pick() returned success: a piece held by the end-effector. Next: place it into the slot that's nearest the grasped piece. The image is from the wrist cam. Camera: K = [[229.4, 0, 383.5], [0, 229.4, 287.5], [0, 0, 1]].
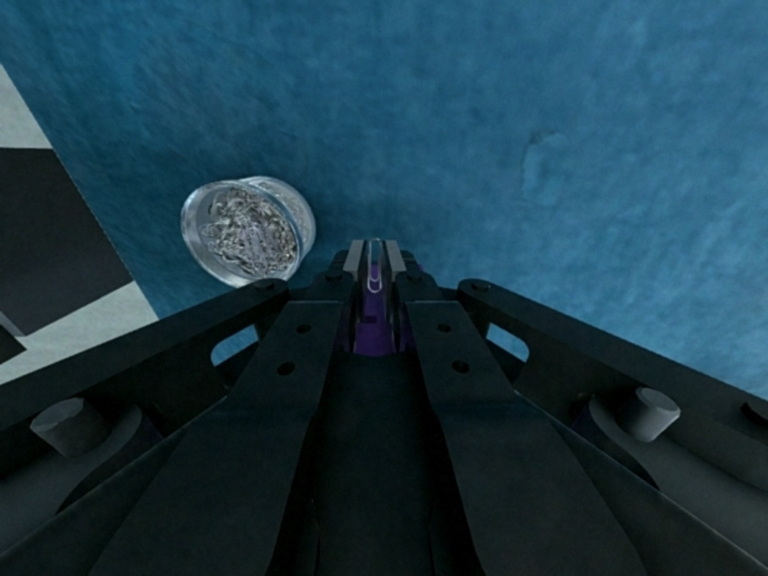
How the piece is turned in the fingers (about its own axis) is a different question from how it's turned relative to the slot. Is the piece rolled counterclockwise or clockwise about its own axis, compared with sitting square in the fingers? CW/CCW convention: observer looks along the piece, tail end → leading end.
clockwise
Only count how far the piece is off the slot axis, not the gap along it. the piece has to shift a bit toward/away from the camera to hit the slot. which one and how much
toward, 14.9 mm
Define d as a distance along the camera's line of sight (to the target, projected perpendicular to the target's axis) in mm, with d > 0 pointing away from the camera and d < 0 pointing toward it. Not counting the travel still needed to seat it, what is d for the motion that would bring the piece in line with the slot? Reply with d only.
-14.9
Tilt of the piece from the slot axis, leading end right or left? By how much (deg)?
2° left
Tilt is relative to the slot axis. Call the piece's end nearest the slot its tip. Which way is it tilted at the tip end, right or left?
left
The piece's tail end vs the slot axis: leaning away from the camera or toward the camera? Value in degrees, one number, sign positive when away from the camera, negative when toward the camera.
9
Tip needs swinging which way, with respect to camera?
Away from the camera.
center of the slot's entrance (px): [364, 319]
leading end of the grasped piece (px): [374, 292]
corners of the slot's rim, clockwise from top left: [351, 315], [377, 315], [377, 323], [350, 323]
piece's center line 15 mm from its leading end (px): [374, 265]
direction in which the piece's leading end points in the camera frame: [-0.02, 0.93, 0.36]
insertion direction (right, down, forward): [0.00, 0.87, 0.50]
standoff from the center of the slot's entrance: 6.4 mm
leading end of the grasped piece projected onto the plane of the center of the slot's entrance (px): [374, 302]
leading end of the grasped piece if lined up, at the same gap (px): [363, 308]
